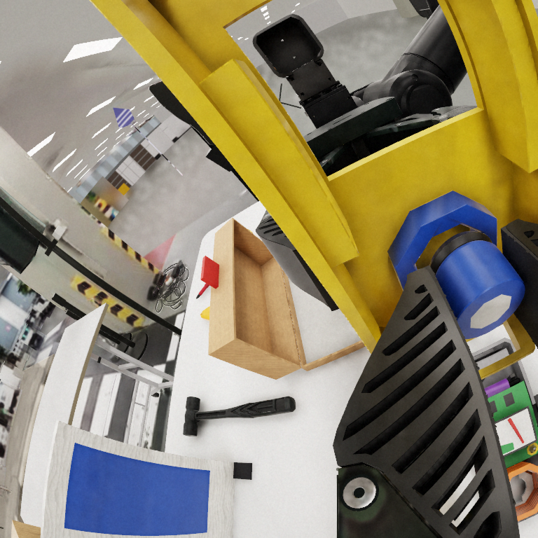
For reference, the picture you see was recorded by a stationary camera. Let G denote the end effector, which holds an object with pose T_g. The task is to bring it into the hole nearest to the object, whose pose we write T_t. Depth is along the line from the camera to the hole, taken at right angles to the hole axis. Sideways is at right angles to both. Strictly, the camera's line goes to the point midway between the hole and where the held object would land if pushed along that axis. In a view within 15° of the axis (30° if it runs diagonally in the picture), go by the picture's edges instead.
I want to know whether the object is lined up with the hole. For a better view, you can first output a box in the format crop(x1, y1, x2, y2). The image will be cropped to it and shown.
crop(340, 150, 530, 340)
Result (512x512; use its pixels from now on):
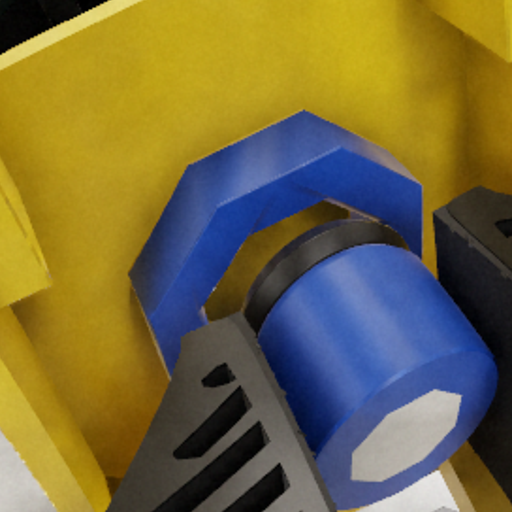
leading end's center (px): (317, 294)
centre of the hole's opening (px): (300, 298)
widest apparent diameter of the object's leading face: 190 px
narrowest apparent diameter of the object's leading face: 118 px
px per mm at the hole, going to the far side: 5.3
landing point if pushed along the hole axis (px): (299, 268)
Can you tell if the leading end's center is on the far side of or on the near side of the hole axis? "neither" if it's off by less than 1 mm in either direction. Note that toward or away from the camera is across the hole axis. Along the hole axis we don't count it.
near side
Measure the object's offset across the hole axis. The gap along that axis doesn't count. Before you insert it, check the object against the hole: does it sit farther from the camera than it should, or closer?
Closer
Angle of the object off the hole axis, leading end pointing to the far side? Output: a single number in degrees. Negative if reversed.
0
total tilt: 0°
